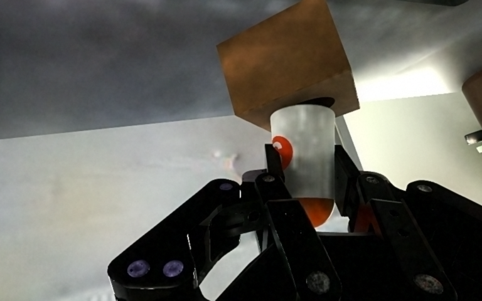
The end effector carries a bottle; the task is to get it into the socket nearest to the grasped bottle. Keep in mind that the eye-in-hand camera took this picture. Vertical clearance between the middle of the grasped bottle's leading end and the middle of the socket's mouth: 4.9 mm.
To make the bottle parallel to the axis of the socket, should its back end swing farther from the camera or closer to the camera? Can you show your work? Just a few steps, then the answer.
If it were straight, the bottle would be seen about 75° from end-on
It's seen about 69° from end-on
Its back end leans 75 - 69 = 6° closer to the camera, so its leading end points farther from the camera
=> Farther
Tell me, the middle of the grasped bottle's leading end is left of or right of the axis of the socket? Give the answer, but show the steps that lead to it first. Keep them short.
Leading end at (301, 116), socket at (304, 111)
Gap along the axis ≈ 4.9 mm
Pushed straight in, it lands at (299, 108)
Its miss has a component of 3.6 px left
Scale that way ≈ 1.81 px/mm
Offset = 3.6 / 1.81 = 2.0 mm
=> Left
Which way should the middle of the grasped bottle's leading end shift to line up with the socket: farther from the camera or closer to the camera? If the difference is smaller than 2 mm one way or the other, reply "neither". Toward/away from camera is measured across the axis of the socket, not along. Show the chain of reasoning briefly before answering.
Leading end at (301, 116), socket at (304, 111)
Gap along the axis ≈ 4.9 mm
Pushed straight in, it lands at (299, 108)
Its miss has a component of 4.6 px closer to the camera
Scale that way ≈ 0.5 px/mm
Offset = 4.6 / 0.5 = 9.2 mm
=> Farther
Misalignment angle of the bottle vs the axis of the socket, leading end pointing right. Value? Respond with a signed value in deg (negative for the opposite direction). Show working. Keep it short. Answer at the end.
Leading end at (301, 116)
50 mm back along its center line: (305, 208)
If it were straight, that would be at (330, 205)
The difference has a component of 24.6 px left
At about 1.98 px/mm, that's 24.6 / 1.98 = 12.4 mm
Its back end leans asin(12.4 / 50) = 14° that way, so its leading end points right
=> 14
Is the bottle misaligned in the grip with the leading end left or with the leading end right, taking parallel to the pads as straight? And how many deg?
0°
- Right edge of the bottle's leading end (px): (334, 113)
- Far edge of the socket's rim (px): (306, 118)
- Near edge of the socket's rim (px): (301, 102)
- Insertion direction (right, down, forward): [-0.25, -0.94, 0.22]
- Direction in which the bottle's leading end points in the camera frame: [0.01, -0.97, 0.25]
